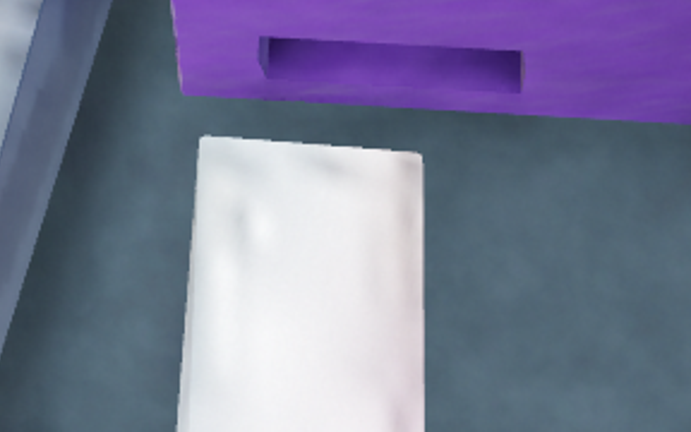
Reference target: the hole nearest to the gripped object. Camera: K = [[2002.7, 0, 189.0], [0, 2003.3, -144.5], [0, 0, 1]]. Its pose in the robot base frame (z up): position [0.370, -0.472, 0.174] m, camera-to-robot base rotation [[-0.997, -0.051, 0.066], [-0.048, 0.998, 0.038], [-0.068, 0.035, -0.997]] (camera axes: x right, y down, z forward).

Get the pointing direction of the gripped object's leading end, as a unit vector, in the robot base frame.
[0.01, -0.86, -0.52]

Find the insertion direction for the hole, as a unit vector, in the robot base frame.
[0.00, -0.86, -0.51]

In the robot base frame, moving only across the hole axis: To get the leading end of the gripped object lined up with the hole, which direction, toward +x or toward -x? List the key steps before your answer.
Move to the right ≈ 6.9 mm, along [-1.00, -0.01, 0.02]
Move away from the viewer ≈ -5.6 mm, along [-0.02, 0.51, -0.86]
x: 6.9 × -1.0 + -5.6 × -0.02 = -6.8 mm
=> -x

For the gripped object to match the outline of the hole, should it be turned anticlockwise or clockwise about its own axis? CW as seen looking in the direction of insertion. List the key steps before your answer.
Across its leading end, its midline runs from x=198, y=146 to x=420, y=167
Matched to the hole, that would run from x=197, y=151 to x=422, y=162
So it's rolled about 7° clockwise
=> Anticlockwise

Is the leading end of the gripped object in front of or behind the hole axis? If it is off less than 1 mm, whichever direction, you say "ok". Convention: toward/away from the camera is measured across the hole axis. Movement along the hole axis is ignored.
Behind

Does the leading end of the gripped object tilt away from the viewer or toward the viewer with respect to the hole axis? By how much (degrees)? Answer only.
Away, 1°
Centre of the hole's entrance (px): x=391, y=65
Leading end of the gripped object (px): x=309, y=157
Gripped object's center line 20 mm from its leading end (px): x=301, y=381
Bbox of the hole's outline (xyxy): [258, 37, 525, 93]
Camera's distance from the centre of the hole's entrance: 17.8 cm
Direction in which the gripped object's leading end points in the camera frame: [0.07, -0.87, 0.48]
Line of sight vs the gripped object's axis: 69°
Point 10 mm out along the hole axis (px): x=388, y=173

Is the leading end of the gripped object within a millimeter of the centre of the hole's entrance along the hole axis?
No
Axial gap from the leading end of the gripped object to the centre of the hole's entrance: 6.8 mm
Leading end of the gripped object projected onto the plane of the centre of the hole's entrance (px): x=313, y=85
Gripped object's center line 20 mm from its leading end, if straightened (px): x=298, y=382
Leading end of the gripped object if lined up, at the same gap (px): x=389, y=139
